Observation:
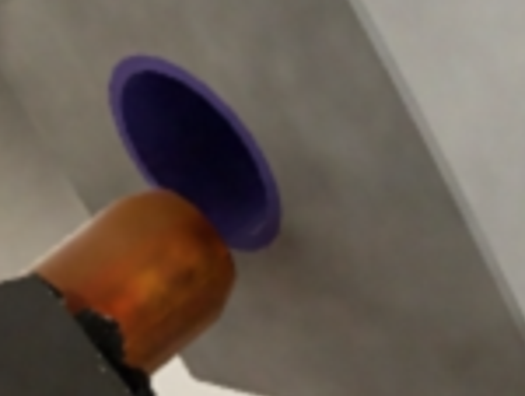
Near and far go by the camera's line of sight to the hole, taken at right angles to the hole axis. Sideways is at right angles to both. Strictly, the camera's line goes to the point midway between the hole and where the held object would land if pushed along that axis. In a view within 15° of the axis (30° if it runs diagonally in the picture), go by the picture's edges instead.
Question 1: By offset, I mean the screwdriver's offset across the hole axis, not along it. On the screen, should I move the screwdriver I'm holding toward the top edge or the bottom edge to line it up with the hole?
top
